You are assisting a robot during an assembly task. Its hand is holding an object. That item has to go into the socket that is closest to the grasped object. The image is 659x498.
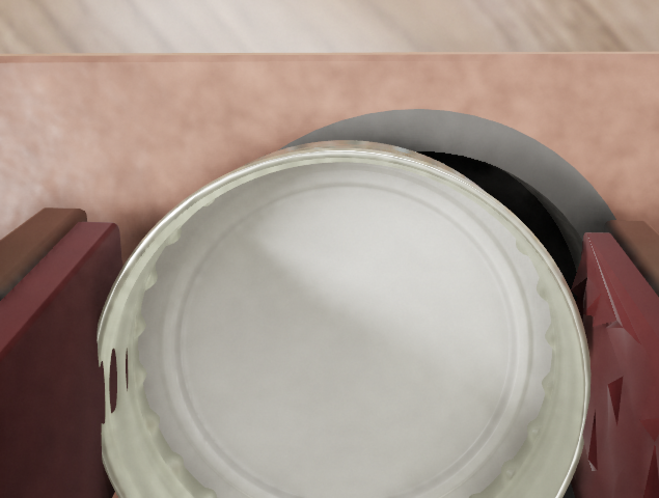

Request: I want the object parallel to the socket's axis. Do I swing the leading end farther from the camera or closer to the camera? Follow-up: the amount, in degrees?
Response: 3.7° closer

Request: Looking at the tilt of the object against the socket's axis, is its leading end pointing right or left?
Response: right

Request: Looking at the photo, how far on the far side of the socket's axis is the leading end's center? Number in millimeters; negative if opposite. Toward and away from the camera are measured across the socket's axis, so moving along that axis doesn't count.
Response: -4.6

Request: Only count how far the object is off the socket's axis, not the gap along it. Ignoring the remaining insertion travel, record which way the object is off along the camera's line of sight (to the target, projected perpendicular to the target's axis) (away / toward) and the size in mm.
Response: Toward, 4.6 mm
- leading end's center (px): (347, 346)
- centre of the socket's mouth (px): (413, 355)
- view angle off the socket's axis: 21.7°
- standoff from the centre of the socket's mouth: 3.6 mm
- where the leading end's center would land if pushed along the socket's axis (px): (343, 334)
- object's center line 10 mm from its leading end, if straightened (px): (358, 386)
